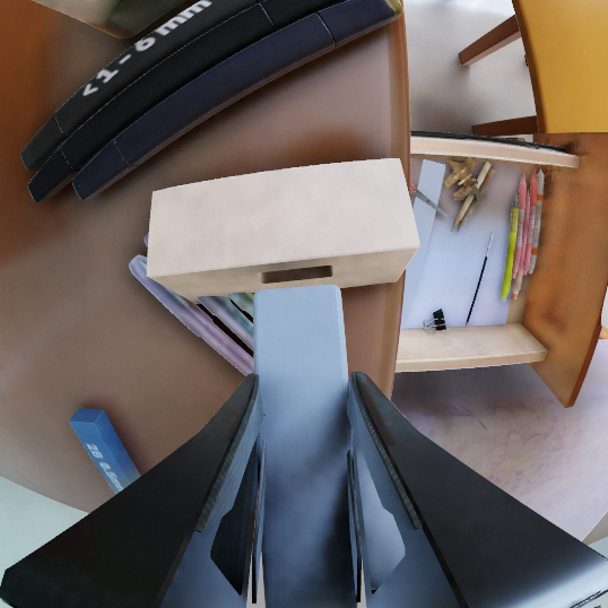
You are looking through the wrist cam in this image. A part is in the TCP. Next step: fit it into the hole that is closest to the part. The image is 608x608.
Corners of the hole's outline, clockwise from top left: [254, 273], [332, 264], [332, 276], [262, 284]
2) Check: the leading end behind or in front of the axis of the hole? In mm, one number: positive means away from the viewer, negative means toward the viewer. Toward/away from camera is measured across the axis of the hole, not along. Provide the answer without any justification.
-14.3
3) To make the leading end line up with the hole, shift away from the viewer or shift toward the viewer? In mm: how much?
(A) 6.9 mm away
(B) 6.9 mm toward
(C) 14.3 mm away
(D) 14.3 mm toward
C
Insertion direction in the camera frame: [-0.07, -0.96, 0.28]
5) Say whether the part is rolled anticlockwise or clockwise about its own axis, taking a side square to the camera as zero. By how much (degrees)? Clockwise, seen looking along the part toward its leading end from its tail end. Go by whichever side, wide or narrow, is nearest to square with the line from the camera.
Anticlockwise, 4°
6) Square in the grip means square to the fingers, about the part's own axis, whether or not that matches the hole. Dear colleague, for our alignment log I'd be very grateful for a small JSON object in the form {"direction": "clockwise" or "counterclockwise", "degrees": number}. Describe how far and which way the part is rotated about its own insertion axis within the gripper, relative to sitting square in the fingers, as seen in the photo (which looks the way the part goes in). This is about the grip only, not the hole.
{"direction": "counterclockwise", "degrees": 5}
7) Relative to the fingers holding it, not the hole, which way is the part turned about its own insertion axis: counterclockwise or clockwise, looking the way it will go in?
Counterclockwise
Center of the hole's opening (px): [295, 275]
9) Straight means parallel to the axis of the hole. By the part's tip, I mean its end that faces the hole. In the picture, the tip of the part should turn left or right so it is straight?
left
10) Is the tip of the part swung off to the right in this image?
Yes.
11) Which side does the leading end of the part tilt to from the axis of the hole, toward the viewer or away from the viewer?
Away
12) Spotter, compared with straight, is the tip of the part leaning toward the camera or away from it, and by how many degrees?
Away from the camera, 6°
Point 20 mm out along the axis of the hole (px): [300, 330]
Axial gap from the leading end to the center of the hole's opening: 10.2 mm
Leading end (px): [297, 293]
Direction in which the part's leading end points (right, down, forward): [-0.04, -0.92, 0.38]
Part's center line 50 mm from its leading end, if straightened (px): [310, 455]
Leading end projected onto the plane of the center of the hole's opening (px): [295, 262]
